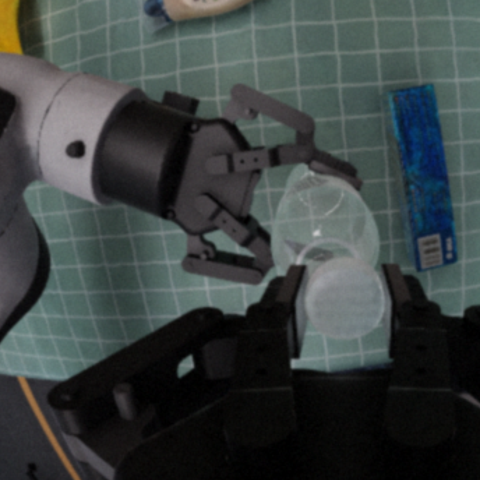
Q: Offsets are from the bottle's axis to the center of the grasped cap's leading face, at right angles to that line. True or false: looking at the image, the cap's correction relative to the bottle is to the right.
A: False
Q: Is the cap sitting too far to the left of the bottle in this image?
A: No
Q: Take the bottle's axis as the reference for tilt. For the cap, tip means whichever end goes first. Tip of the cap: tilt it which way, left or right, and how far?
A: 4.6° to the left
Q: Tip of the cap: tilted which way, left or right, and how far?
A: 4.6° to the right
